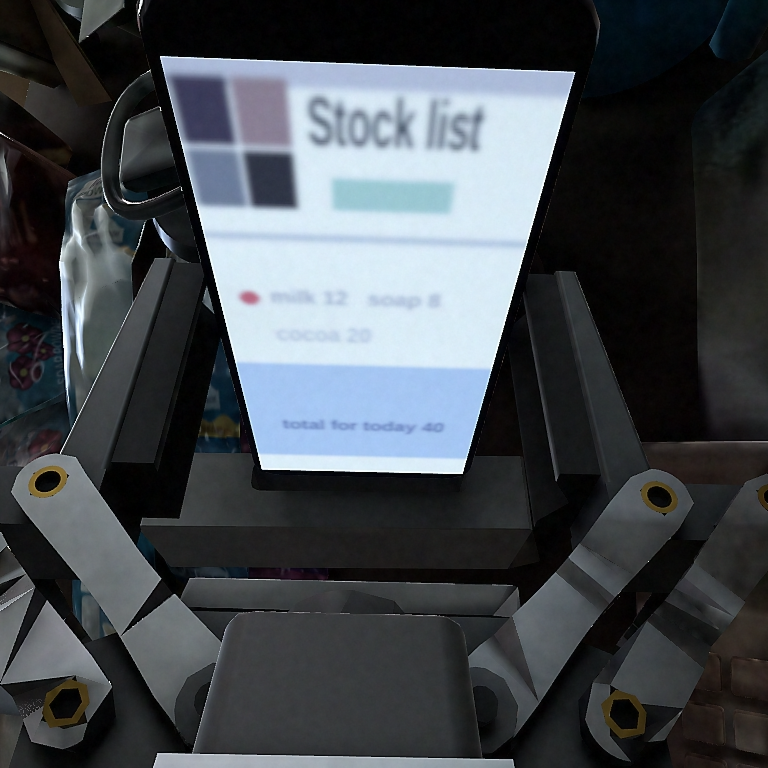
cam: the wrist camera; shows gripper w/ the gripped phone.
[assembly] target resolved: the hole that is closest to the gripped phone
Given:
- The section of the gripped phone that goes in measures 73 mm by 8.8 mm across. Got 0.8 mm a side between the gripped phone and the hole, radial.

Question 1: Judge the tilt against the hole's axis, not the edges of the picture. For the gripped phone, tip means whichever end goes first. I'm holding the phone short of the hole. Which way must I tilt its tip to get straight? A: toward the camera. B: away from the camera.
B
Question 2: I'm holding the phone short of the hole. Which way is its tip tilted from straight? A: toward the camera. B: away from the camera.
A
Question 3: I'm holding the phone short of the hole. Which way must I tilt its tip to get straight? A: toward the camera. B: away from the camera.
B
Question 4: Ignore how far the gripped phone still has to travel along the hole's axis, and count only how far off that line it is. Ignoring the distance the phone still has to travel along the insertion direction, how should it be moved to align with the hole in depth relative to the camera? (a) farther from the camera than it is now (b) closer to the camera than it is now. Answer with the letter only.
b
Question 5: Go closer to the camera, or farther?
Closer.
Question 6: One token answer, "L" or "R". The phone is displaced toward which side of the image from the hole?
R
